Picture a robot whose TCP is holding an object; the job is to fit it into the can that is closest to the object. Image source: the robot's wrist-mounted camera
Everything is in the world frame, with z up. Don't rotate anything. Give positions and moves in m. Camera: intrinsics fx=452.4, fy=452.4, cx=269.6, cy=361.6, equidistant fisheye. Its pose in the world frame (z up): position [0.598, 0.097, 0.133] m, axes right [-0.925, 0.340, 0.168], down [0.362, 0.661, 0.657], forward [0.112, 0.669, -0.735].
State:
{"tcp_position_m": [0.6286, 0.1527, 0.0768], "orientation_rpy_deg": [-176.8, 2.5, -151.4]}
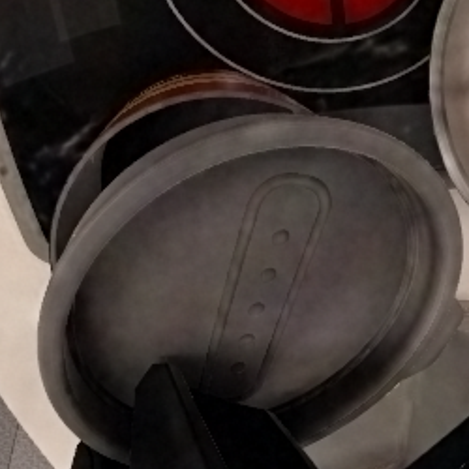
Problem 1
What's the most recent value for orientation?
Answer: [-176.8, 2.5, -151.4]
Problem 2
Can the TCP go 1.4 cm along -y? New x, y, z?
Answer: [0.6286, 0.1387, 0.0768]
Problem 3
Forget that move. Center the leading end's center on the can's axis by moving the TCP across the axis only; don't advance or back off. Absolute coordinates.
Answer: [0.6327, 0.1526, 0.0768]
